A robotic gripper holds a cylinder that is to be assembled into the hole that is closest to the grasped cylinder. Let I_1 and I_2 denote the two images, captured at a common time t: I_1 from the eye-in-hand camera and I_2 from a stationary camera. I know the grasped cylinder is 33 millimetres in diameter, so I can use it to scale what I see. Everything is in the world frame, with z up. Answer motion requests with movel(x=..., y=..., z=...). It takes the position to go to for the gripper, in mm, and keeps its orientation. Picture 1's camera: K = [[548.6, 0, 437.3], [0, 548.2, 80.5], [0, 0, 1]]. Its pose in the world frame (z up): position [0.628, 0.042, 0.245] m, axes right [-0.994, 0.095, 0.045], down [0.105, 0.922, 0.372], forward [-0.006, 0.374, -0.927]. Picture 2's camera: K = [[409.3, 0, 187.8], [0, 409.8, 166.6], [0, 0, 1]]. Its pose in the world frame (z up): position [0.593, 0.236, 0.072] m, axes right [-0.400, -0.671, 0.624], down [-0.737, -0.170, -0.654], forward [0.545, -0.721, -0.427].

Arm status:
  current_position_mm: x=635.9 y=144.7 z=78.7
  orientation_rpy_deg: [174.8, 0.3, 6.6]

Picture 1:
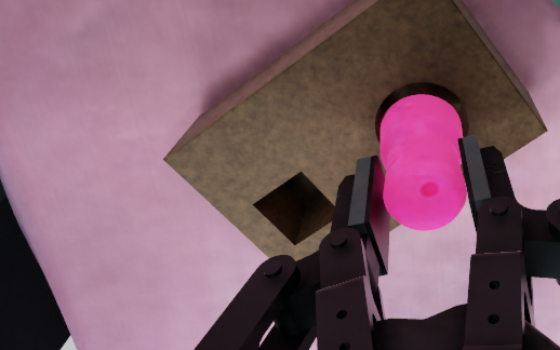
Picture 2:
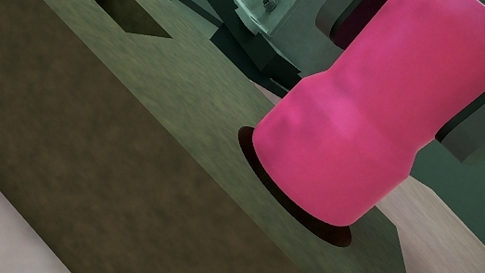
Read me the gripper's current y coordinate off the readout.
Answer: 144.7 mm
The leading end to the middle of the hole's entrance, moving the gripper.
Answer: movel(x=635.3, y=144.8, z=77.0)
